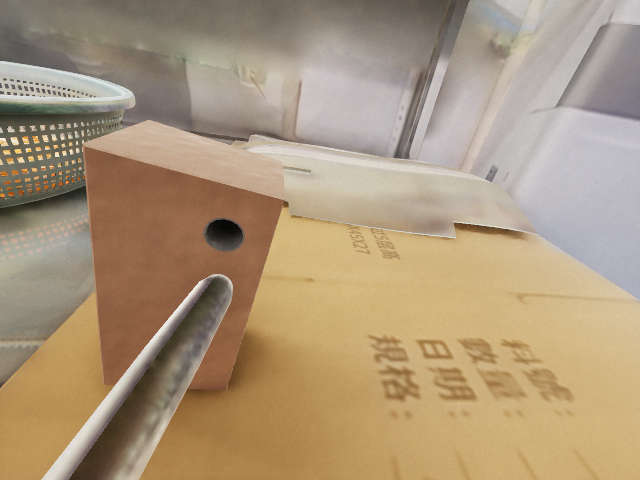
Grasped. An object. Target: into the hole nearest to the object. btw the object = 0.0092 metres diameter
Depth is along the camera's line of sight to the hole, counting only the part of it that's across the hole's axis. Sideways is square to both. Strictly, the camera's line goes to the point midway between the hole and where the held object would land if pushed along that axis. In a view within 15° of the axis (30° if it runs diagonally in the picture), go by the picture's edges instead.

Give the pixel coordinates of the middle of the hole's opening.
(224, 235)
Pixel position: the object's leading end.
(221, 282)
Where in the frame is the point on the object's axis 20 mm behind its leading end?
(172, 357)
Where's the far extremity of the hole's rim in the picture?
(220, 249)
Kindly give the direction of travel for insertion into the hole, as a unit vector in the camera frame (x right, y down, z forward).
[-0.14, -0.53, 0.84]
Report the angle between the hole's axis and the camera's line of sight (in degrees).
33
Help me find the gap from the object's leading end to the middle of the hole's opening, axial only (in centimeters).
2.12
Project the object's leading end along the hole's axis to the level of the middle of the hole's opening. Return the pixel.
(233, 236)
